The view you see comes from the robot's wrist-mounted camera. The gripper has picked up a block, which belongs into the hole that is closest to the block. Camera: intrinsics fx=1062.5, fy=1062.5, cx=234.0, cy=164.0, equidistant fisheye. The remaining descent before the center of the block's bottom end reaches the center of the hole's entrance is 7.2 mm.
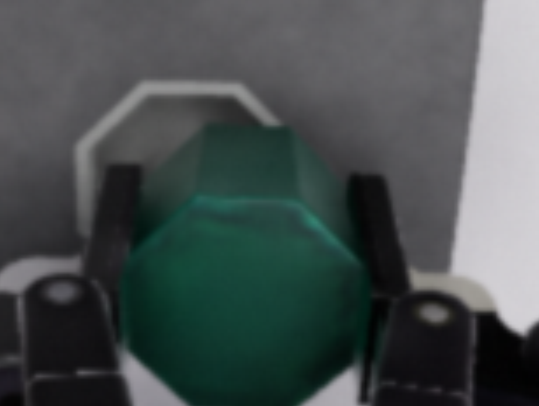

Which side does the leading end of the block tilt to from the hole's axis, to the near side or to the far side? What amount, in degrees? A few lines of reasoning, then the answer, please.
Leading end at (243, 219)
30 mm back along its center line: (242, 287)
If it were straight, that would be at (257, 304)
The difference has a component of 17.5 px to the near side
At about 5.24 px/mm, that's 17.5 / 5.24 = 3.3 mm
Its rear end leans asin(3.3 / 30) = 6° that way, so its leading end points to the far side
Final answer: Far side, 6°

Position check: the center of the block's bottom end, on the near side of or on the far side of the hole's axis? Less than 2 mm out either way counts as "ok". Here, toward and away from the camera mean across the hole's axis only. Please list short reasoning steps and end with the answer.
Leading end at (243, 219), hole at (188, 189)
Gap along the axis ≈ 7.2 mm
Pushed straight in, it lands at (240, 202)
Its miss has a component of 18.4 px to the far side
Scale that way ≈ 4.66 px/mm
Offset = 18.4 / 4.66 = 3.9 mm
Final answer: Far side

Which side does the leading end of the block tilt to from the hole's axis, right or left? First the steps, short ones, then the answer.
Leading end at (243, 219)
30 mm back along its center line: (242, 287)
If it were straight, that would be at (257, 304)
The difference has a component of 13.3 px left
At about 6.18 px/mm, that's 13.3 / 6.18 = 2.2 mm
Its rear end leans asin(2.2 / 30) = 4° that way, so its leading end points right
Final answer: Right
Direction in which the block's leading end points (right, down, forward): [0.01, -0.32, 0.95]
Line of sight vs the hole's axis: 26°
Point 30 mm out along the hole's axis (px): (194, 268)
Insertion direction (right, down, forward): [-0.07, -0.41, 0.91]
